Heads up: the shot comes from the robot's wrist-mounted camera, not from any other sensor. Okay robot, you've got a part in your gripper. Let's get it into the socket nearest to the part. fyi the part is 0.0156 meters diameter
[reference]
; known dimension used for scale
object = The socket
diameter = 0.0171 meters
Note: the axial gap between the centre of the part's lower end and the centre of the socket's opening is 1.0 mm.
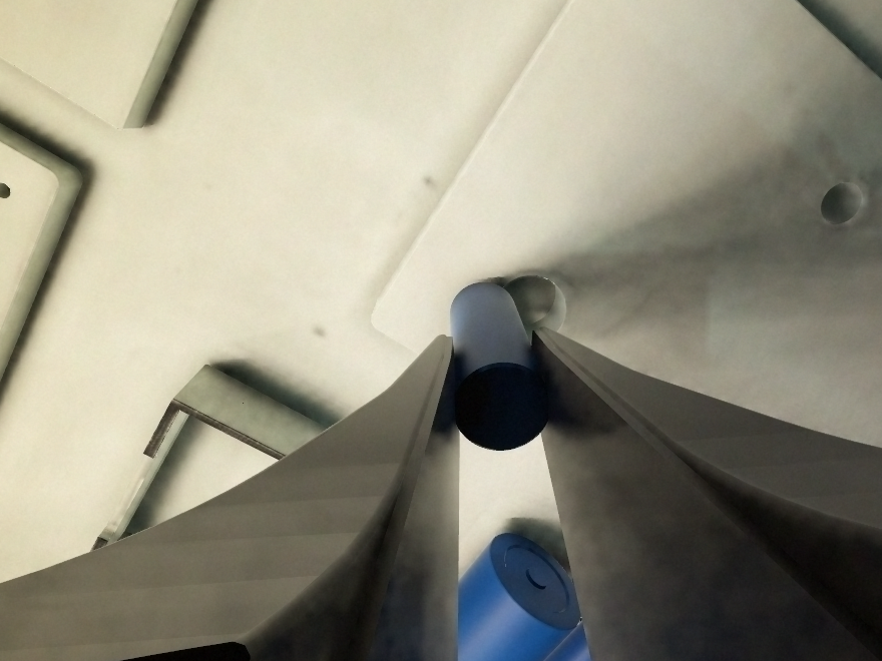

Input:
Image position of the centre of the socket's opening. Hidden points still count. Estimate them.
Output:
(529, 311)

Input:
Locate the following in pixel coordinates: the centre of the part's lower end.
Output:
(482, 313)

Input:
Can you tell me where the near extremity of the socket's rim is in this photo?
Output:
(520, 277)

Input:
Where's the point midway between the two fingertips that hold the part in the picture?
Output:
(488, 348)

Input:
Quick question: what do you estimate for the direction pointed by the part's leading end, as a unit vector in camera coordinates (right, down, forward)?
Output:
[-0.04, -0.36, 0.93]

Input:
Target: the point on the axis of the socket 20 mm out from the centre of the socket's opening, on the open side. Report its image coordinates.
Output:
(542, 342)

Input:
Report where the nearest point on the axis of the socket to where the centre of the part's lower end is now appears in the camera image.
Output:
(530, 312)

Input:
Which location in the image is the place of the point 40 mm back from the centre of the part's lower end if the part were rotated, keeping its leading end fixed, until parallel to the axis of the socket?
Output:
(496, 389)

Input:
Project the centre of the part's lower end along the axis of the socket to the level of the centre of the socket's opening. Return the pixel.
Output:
(482, 312)

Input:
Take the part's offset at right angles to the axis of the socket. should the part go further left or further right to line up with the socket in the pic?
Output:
further right

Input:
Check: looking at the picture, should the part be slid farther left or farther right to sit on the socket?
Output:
Farther right

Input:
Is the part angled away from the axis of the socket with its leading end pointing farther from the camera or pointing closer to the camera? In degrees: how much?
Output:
farther, 1 degree

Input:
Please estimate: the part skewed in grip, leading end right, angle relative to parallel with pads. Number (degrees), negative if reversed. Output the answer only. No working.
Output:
-1
